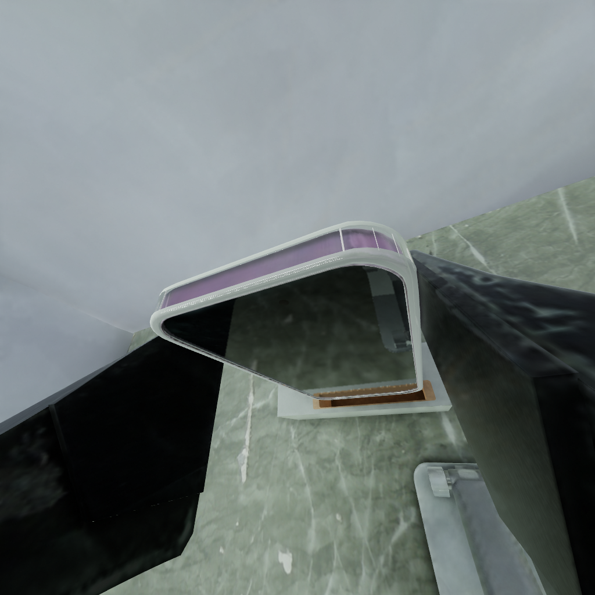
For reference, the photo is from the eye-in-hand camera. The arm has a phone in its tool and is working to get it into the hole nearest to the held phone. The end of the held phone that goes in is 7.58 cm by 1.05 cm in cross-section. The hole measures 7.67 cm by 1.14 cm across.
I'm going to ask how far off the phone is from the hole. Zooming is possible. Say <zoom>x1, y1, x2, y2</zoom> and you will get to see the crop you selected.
<zoom>190, 180, 500, 490</zoom>
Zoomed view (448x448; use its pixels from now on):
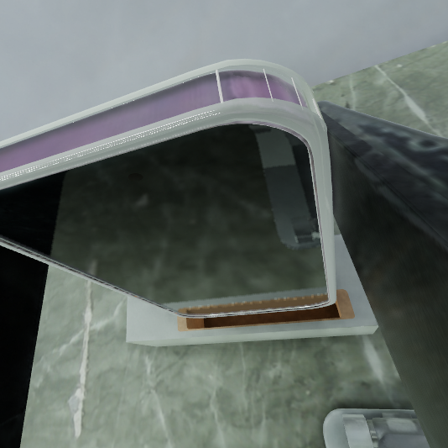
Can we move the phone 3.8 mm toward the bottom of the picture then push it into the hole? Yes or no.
Yes. It's already straight, so go ahead.
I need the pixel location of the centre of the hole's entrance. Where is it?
x=255, y=311
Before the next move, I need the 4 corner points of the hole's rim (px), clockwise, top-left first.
x=185, y=307, x=334, y=291, x=342, y=317, x=186, y=329
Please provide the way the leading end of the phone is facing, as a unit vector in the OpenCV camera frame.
[0.43, 0.49, 0.76]
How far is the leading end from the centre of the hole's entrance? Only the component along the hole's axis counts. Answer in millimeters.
Can't tell exactly from nearly end-on: probably 0 to 7 mm. A look from the side would help.
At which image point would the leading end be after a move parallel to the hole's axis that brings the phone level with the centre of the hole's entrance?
x=254, y=303
